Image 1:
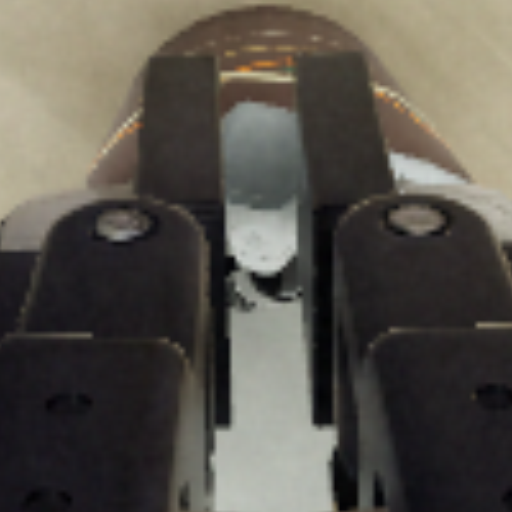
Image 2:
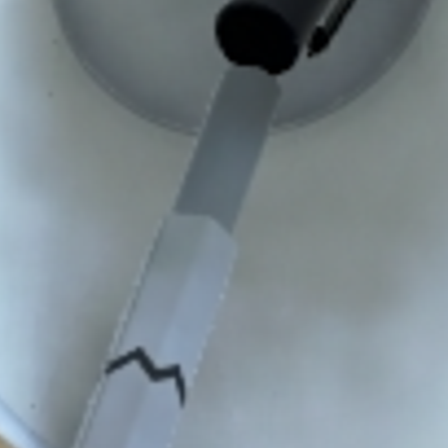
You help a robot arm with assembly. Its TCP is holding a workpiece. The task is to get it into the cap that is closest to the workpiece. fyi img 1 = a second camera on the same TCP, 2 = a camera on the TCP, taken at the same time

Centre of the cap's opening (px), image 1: [283, 266]
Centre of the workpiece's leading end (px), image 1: [264, 247]
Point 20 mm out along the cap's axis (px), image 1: [304, 256]
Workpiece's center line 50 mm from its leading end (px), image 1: [263, 219]
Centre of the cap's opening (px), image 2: [255, 39]
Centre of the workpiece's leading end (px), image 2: [249, 90]
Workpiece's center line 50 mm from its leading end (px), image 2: [143, 385]
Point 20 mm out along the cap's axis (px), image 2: [195, 135]
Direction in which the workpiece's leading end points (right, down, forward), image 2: [0.32, -0.85, 0.42]
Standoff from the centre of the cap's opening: 4.5 mm
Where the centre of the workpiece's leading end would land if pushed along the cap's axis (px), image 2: [262, 69]
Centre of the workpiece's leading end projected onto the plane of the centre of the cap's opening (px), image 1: [260, 249]
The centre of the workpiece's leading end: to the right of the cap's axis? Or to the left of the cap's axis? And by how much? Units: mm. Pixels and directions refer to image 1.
Left, 3.9 mm
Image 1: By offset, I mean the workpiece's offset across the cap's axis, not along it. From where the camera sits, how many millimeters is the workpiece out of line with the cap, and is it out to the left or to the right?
3.9 mm, to the left
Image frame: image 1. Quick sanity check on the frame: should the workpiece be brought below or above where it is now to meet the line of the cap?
Below
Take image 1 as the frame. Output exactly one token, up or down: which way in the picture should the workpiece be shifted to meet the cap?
down
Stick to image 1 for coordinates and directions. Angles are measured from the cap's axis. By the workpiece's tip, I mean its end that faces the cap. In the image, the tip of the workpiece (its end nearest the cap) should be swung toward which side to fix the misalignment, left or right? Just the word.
left
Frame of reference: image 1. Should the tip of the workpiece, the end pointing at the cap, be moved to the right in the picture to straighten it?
No
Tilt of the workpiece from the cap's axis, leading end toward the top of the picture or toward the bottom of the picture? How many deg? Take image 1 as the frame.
Up, 1°
